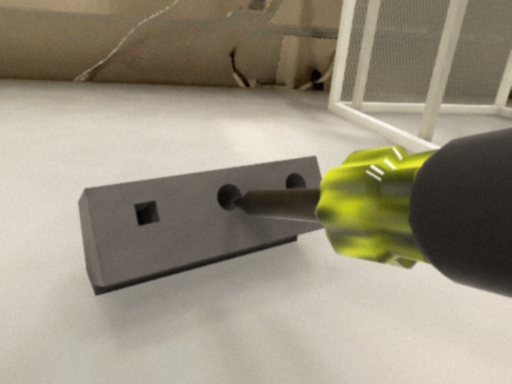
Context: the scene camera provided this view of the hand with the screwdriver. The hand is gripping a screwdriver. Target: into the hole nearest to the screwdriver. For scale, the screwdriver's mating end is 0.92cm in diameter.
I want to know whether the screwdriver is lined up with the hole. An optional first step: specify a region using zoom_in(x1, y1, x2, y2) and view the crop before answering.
zoom_in(190, 160, 290, 260)
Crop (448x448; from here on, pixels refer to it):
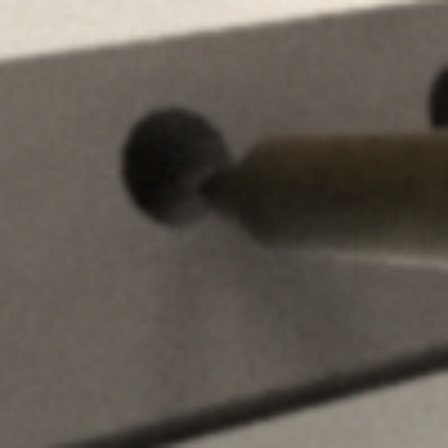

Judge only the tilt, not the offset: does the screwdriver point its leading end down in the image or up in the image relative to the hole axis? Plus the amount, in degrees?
Up, 9.9 deg

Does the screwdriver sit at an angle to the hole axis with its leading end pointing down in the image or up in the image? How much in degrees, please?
Up, 9.9 deg

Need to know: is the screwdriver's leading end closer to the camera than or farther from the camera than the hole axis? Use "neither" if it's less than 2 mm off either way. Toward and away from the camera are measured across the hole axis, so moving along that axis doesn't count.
neither

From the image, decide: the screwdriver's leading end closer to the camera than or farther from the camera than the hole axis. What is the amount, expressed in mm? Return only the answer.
Farther, 0.3 mm
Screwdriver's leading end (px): (197,189)
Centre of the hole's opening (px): (178,168)
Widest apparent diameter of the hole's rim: 124 px
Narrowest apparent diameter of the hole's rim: 109 px
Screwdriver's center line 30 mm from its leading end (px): (389,196)
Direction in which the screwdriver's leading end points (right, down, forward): [-0.50, 0.01, 0.87]
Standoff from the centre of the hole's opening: 1.3 mm
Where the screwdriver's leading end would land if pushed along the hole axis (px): (191,192)
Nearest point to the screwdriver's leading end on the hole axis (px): (184,165)
